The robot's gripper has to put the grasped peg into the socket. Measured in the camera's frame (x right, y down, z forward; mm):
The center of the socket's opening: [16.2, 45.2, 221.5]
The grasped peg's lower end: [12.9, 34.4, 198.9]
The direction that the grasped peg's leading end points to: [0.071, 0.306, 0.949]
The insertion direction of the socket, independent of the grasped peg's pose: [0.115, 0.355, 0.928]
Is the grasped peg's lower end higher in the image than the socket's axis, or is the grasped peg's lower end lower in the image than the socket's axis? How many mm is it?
higher, 2 mm

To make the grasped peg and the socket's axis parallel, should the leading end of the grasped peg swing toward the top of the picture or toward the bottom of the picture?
down

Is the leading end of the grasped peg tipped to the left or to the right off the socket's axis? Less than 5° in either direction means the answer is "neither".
neither
